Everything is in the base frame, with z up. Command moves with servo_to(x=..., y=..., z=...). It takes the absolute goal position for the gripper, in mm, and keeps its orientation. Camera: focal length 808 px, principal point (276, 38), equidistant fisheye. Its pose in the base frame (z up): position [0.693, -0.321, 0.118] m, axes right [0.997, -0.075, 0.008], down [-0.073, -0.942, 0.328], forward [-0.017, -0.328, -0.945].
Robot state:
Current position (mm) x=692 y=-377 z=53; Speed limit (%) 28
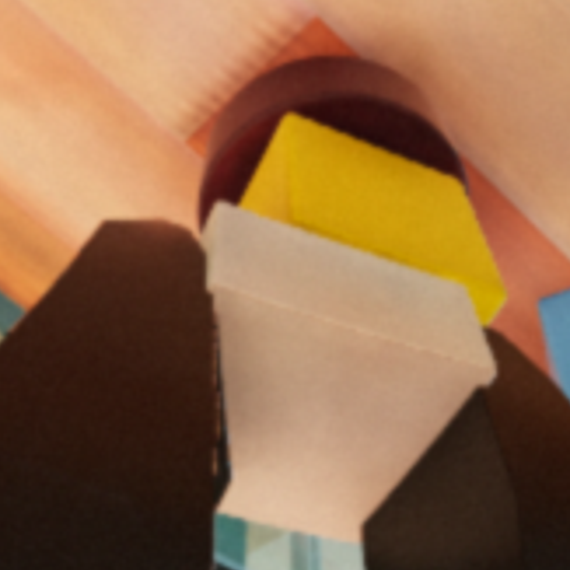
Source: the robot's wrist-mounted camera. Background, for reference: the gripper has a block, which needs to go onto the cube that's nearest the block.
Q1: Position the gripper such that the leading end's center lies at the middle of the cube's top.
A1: servo_to(x=699, y=-383, z=48)
